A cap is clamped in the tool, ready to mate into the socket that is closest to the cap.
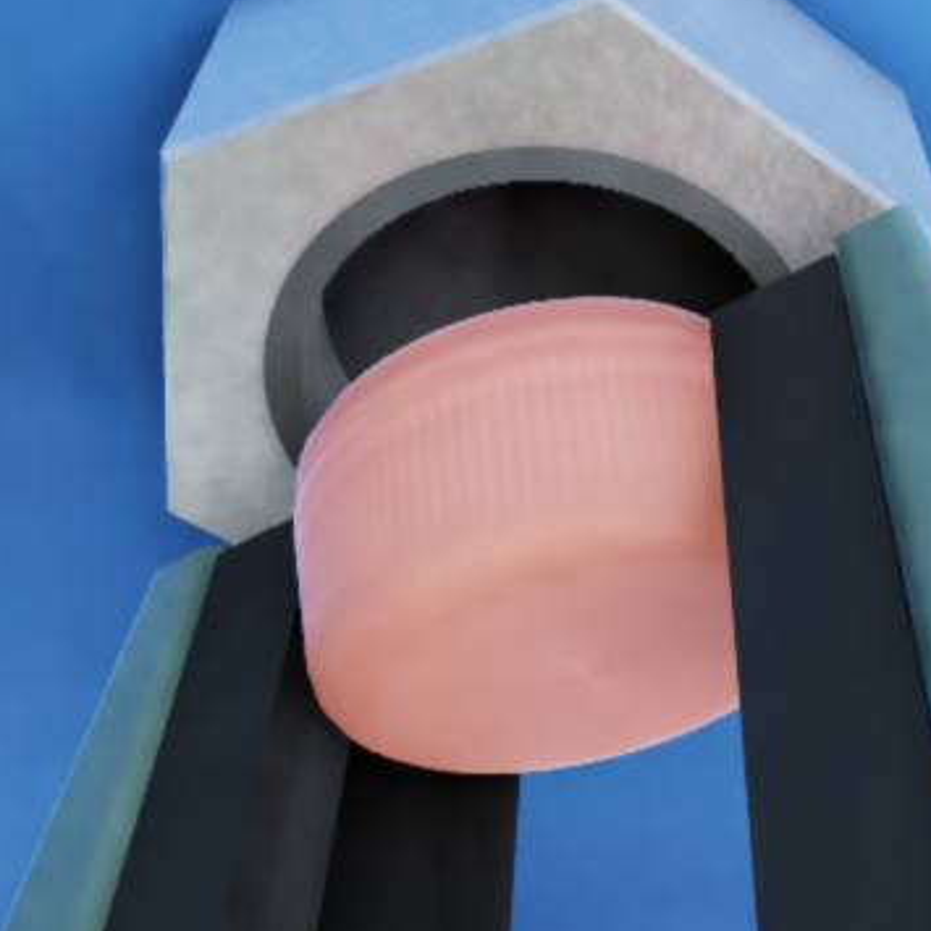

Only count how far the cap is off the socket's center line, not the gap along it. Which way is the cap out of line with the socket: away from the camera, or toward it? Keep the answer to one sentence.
It is out of line toward the camera.
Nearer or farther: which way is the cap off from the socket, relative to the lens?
Nearer
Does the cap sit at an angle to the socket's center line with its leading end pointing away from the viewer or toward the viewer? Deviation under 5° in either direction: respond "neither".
toward
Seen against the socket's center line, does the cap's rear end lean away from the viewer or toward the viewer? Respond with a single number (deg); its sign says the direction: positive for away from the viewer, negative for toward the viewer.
+17
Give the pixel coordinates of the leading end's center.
[540, 437]
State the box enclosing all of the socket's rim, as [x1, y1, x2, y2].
[300, 182, 785, 566]
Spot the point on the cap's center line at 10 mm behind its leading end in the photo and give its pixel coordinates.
[573, 590]
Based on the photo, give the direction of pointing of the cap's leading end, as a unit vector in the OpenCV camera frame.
[-0.24, -0.77, 0.59]
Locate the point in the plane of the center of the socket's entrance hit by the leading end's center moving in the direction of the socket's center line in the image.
[544, 363]
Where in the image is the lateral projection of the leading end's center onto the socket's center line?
[542, 465]
